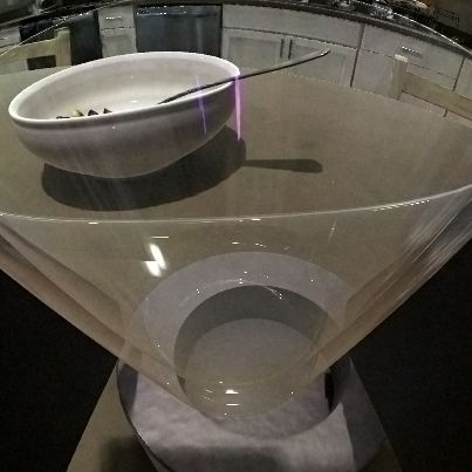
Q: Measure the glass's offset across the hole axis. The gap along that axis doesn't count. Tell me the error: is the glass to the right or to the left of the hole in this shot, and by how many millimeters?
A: To the left, 10 millimeters
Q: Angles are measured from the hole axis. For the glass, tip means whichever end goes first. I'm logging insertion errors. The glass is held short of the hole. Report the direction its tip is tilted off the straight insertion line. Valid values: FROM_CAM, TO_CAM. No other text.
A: FROM_CAM
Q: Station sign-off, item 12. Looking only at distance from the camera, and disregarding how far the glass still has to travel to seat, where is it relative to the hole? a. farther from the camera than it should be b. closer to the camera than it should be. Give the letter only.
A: b
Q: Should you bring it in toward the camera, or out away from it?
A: Out away from it
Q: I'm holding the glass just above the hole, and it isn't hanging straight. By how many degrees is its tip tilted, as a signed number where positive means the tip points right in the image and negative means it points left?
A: 3°
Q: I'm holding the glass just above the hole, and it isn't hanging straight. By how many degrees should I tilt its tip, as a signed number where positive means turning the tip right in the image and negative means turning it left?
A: -3°
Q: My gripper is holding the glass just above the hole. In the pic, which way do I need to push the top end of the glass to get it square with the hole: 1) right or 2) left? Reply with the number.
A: 1
